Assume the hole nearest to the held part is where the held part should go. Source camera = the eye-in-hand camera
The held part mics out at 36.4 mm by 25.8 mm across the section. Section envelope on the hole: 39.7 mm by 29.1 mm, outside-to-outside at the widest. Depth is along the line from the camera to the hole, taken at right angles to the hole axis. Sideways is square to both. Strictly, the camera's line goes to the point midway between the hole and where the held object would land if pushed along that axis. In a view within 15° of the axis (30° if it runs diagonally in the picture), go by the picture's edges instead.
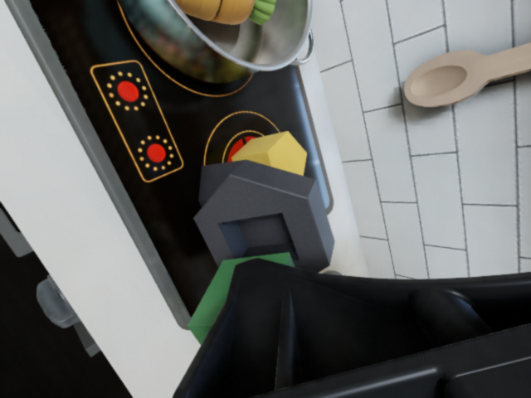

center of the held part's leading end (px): [263, 275]
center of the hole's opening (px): [257, 241]
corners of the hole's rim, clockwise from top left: [217, 223], [282, 212], [299, 259], [237, 264]
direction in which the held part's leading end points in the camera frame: [0.25, -0.50, 0.83]
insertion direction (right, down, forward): [0.33, -0.45, 0.83]
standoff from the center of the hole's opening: 0.014 m
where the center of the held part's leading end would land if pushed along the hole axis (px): [272, 258]
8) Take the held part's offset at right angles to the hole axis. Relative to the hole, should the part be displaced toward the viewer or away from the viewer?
Toward the viewer
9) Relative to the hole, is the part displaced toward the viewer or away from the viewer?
Away from the viewer
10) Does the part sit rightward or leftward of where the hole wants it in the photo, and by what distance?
Rightward, 11 mm
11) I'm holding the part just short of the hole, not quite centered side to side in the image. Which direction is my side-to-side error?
Rightward.
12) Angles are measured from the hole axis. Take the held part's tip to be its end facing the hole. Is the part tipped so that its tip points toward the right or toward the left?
Its tip points toward the left.
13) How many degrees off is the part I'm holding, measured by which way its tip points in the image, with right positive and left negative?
-5°
